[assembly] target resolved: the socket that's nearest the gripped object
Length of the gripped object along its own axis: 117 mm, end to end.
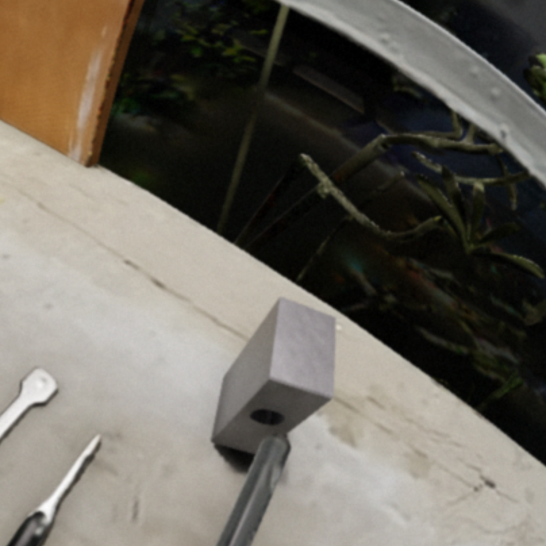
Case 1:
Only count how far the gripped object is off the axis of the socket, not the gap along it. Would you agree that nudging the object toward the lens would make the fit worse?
No

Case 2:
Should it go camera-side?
Yes.

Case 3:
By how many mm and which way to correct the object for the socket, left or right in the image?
4.4 mm left

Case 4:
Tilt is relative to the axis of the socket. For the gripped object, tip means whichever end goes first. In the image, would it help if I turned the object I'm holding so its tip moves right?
No

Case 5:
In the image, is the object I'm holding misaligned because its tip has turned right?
Yes
